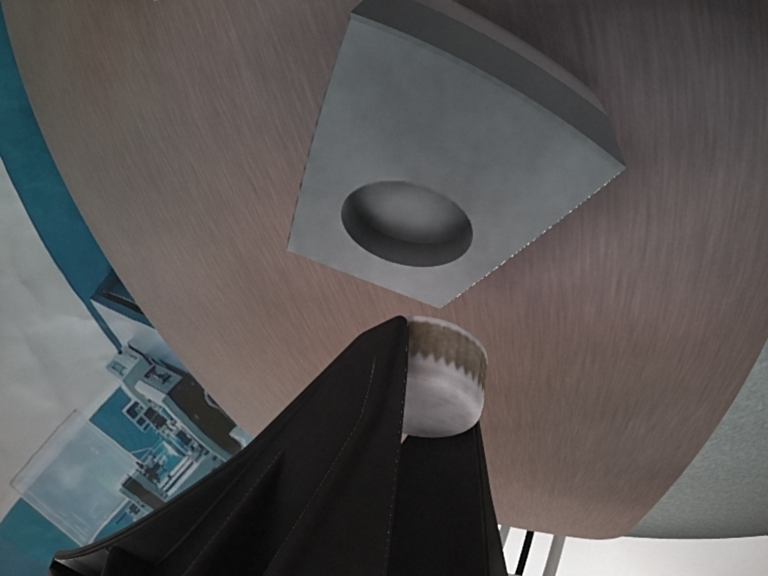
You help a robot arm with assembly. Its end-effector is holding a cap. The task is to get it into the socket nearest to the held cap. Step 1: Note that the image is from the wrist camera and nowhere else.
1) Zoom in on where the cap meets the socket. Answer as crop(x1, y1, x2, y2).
crop(240, 110, 620, 490)
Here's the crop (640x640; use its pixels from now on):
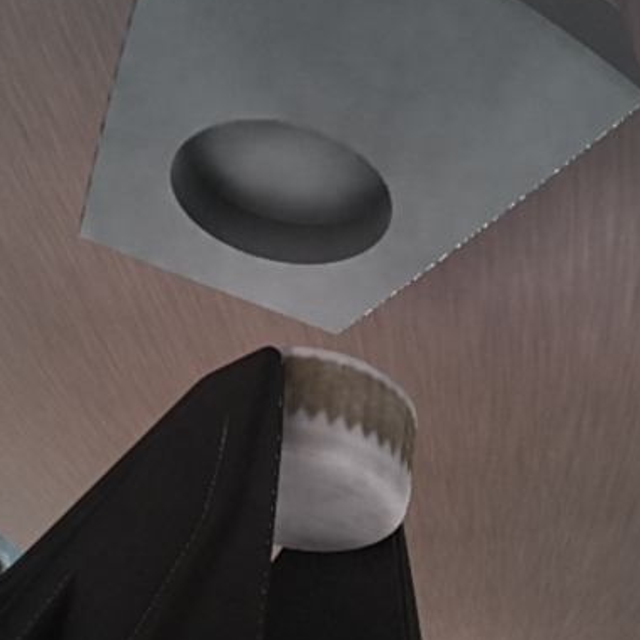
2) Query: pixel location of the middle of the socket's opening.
[278, 201]
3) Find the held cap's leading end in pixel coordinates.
[312, 416]
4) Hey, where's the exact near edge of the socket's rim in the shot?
[288, 122]
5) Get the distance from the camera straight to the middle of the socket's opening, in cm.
9.7 cm
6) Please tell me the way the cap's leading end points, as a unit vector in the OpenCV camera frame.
[0.23, -0.67, 0.70]
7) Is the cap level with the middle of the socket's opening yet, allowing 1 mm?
no
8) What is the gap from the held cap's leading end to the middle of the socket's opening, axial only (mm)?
31.1
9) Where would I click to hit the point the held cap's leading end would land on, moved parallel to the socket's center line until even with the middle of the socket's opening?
[345, 242]
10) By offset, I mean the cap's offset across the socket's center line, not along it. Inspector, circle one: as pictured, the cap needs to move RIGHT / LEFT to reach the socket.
Left
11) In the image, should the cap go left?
Yes
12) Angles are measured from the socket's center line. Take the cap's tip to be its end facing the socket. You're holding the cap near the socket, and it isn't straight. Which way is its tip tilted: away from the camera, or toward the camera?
away
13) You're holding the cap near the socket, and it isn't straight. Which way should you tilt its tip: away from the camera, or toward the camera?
toward
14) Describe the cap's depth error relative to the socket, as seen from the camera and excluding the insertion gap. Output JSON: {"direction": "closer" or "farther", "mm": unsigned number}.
{"direction": "farther", "mm": 7.2}
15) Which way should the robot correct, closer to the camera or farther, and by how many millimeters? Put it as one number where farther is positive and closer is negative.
-7.2 mm
